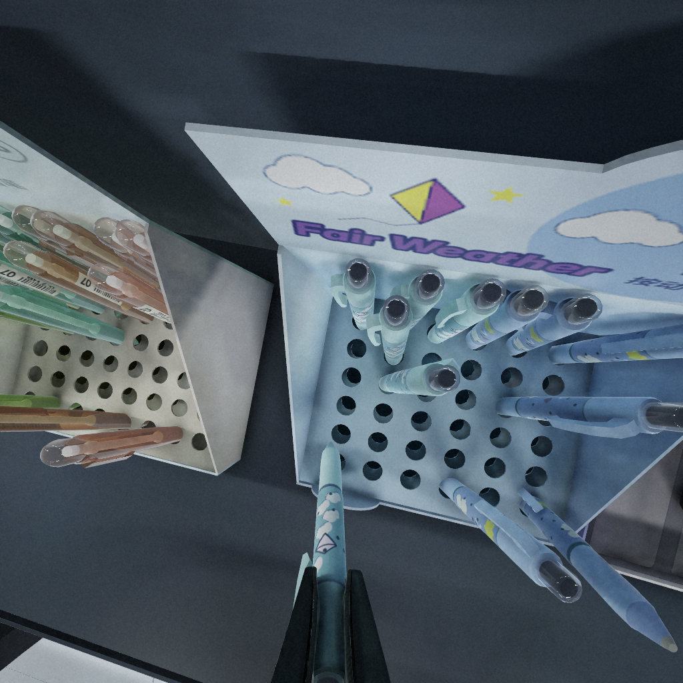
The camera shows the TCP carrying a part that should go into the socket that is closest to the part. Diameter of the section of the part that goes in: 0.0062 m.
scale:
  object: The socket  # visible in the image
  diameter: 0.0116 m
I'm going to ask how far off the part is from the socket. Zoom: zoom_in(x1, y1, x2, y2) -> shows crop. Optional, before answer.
zoom_in(290, 400, 390, 500)
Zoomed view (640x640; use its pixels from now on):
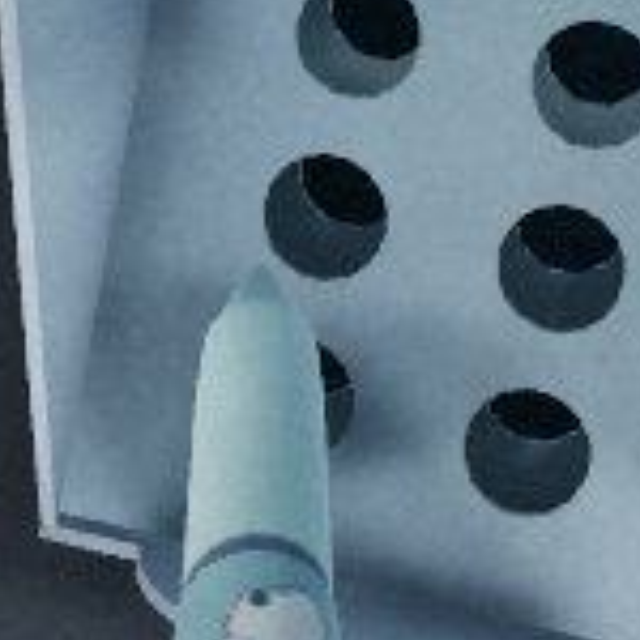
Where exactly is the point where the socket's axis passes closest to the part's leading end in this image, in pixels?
[304, 244]
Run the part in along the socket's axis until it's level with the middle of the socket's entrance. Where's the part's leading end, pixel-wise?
[283, 248]
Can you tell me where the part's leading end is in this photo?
[261, 276]
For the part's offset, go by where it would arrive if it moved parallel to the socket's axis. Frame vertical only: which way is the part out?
Toward the bottom
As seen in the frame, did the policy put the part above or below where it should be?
Below
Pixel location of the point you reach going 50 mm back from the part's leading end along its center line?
[255, 602]
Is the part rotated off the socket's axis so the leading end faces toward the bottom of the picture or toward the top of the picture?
Up
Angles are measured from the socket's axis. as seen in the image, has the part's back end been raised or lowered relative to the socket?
it's been lowered.
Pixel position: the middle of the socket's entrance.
[324, 217]
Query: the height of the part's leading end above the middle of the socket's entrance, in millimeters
10.9 mm
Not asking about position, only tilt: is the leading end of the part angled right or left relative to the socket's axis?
Left
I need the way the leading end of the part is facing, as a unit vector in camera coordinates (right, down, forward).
[-0.02, -0.19, 0.98]
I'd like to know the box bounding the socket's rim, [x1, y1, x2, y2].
[262, 154, 387, 280]
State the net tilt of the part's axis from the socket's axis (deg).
16 degrees
